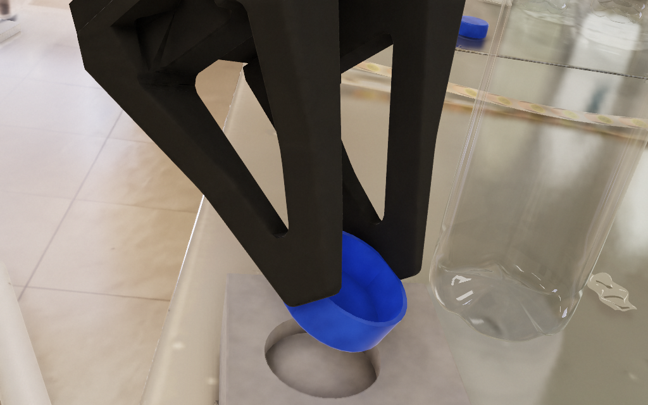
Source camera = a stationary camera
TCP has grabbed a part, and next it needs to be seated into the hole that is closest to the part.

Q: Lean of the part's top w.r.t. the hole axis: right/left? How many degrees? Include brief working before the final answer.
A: Bottom at (329, 304)
10 mm back along its center line: (352, 277)
If it were straight, that would be at (336, 270)
The difference has a component of 16.9 px right
At about 4.33 px/mm, that's 16.9 / 4.33 = 3.9 mm
Its top leans asin(3.9 / 10) = 23° that way, so its bottom points left
Answer: 23 deg right
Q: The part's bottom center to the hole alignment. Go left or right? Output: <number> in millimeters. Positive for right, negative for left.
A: +0.9
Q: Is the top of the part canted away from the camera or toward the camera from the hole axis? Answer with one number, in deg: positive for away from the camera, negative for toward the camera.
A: -2
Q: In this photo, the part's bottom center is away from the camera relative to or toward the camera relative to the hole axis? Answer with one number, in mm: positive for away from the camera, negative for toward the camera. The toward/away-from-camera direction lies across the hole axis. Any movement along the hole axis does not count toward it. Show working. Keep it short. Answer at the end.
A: Bottom at (329, 304), hole at (323, 353)
Gap along the axis ≈ 26.4 mm
Pushed straight in, it lands at (313, 384)
Its miss has a component of 31.9 px toward the camera
Scale that way ≈ 2.65 px/mm
Offset = 31.9 / 2.65 = 12.0 mm
Answer: -12.0
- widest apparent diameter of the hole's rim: 118 px
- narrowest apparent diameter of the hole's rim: 80 px
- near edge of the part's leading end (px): (320, 345)
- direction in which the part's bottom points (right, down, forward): [-0.52, 0.70, 0.50]
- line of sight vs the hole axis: 48 deg
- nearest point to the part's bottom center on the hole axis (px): (338, 276)
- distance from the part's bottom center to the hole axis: 12.1 mm
